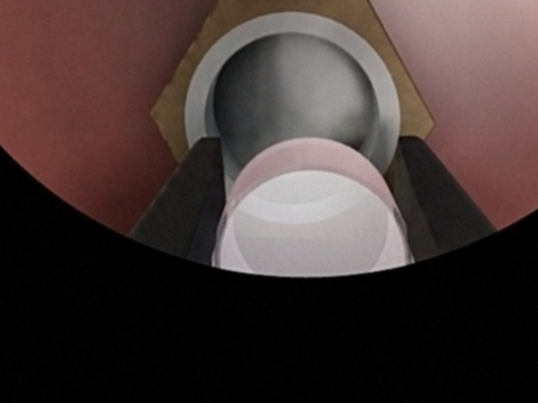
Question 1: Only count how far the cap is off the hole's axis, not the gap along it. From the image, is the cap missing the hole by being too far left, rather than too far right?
No
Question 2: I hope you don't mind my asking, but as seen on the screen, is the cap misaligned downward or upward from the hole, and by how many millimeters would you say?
Downward, 14 mm
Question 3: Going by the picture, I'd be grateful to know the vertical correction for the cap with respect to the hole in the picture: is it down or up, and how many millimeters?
Up, 14 mm
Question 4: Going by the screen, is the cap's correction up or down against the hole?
The correction is up on the screen.
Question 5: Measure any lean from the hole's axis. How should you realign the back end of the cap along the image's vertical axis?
Tilt it down
